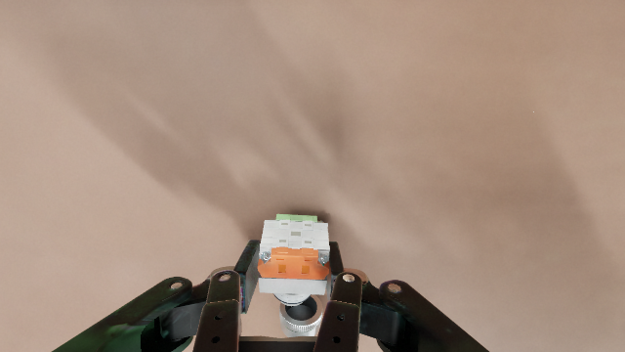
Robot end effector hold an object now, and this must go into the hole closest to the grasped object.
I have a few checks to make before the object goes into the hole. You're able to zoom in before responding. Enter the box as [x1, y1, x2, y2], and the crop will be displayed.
[200, 160, 380, 340]
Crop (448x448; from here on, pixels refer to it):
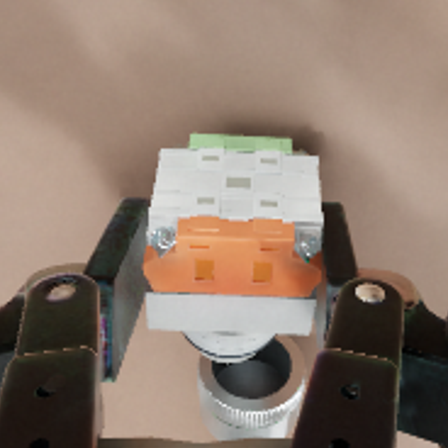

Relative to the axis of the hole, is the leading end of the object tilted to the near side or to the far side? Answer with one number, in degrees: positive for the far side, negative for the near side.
15

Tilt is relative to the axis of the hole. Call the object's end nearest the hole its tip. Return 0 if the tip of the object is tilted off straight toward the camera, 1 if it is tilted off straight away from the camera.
1

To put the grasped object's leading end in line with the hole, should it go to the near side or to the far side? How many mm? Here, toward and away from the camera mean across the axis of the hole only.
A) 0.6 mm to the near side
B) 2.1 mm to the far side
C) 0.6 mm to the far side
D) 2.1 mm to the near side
D

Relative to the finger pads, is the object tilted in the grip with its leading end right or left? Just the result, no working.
left

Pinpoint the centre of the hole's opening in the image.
(251, 363)

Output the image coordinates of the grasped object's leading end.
(229, 324)

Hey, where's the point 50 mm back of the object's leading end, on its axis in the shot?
(237, 197)

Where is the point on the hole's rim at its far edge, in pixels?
(252, 332)

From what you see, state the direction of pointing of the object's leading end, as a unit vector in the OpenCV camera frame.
[-0.08, 0.81, 0.59]

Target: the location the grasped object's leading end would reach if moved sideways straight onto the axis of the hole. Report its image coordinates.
(253, 331)

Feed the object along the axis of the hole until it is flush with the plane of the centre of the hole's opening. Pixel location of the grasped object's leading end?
(227, 356)
